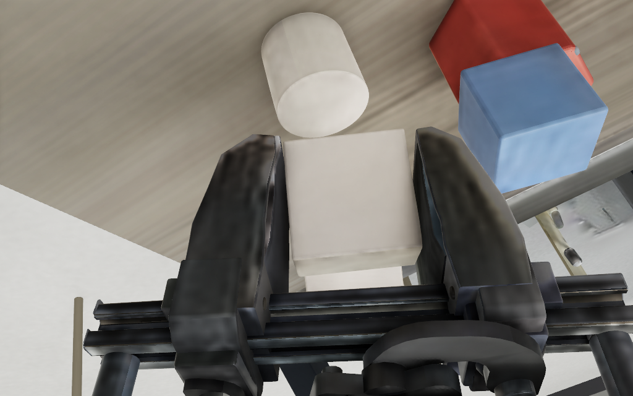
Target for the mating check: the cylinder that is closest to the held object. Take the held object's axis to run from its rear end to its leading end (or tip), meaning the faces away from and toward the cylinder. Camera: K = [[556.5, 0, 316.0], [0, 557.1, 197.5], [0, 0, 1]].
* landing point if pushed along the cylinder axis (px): x=318, y=109
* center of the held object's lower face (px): x=344, y=185

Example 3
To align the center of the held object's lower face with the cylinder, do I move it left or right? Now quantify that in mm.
right, 1.8 mm
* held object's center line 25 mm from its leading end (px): x=354, y=270
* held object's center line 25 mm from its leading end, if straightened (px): x=368, y=259
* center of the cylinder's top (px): x=323, y=106

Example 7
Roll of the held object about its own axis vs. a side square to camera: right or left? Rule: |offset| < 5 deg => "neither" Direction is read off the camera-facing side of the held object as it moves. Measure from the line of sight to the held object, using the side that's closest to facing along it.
neither

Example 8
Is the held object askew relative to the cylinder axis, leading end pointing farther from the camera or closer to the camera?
closer

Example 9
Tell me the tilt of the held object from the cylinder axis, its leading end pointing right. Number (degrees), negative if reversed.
11

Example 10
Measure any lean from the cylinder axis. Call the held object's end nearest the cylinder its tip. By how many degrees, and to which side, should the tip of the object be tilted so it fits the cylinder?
11° to the left
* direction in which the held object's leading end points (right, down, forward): [-0.09, -0.92, 0.37]
